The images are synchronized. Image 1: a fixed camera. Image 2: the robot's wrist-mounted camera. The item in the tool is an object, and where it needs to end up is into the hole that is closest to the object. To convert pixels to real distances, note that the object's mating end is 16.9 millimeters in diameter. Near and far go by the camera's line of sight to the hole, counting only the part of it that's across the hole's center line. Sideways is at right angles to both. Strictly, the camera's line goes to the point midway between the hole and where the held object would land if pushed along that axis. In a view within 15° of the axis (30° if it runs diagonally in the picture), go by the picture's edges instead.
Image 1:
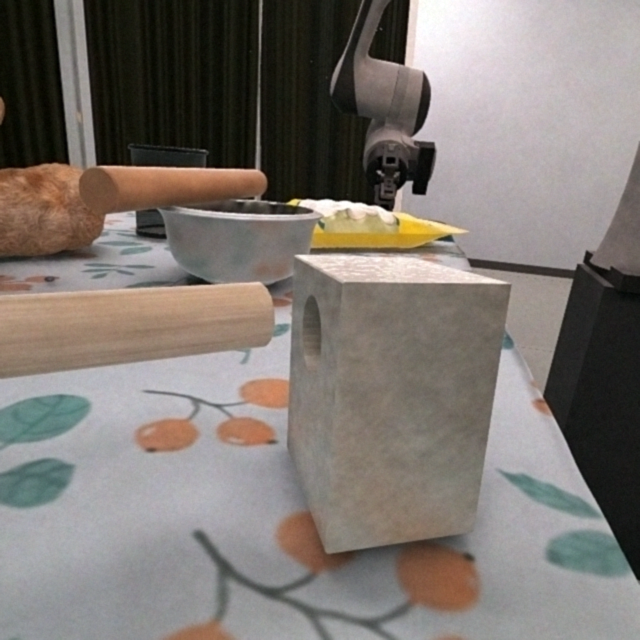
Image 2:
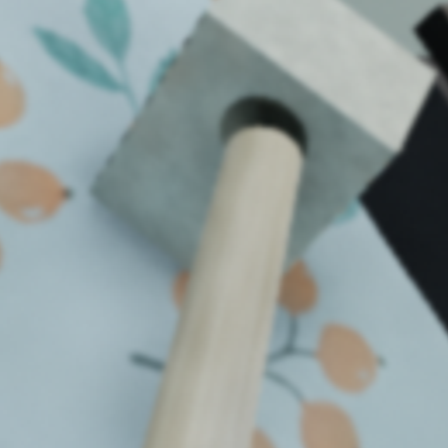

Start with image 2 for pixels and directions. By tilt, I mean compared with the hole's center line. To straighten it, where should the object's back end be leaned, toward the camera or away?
It should be leaned toward the camera.

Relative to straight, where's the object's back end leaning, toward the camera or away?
It's leaning away from the camera.

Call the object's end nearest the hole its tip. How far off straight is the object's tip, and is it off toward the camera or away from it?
2°, toward the camera

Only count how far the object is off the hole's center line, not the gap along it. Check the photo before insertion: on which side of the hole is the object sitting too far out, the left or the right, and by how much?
The right, 2.4 mm

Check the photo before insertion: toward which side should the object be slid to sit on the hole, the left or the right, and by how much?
The left, 2.4 mm

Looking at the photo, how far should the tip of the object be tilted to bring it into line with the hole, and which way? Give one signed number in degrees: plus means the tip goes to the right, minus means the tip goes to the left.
14°

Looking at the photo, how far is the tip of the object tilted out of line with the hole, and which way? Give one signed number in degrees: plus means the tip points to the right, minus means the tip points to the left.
-14°

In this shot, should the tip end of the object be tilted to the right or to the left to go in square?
It should be tilted to the right.

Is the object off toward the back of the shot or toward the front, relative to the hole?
Toward the front
